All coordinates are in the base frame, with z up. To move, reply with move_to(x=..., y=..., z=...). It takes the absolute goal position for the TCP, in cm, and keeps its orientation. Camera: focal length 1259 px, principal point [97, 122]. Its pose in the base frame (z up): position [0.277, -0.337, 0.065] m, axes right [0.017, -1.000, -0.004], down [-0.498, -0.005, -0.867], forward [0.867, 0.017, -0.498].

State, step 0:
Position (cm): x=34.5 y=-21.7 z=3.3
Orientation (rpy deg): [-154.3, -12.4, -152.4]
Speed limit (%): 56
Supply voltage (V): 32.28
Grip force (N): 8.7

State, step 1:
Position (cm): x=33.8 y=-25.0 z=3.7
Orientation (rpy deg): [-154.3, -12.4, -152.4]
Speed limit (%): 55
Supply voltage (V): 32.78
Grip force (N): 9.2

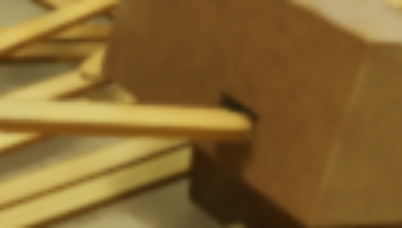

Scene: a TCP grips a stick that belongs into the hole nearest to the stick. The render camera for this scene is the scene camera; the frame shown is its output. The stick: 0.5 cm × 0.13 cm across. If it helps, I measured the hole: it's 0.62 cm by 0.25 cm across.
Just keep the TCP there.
move_to(x=33.8, y=-25.0, z=3.7)
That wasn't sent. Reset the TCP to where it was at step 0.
move_to(x=34.5, y=-21.7, z=3.3)
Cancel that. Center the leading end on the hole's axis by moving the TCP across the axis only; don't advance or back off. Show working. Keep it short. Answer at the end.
Now at x=33.8 y=-25.0 z=3.7
Move by x=0.2 y=0.1 z=0.0
x: 33.8 + 0.2 = 34.0
y: -25.0 + 0.1 = -24.9
z: 3.7 + 0.0 = 3.7
So: move_to(x=34.0, y=-24.9, z=3.7)
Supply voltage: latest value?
32.78 V
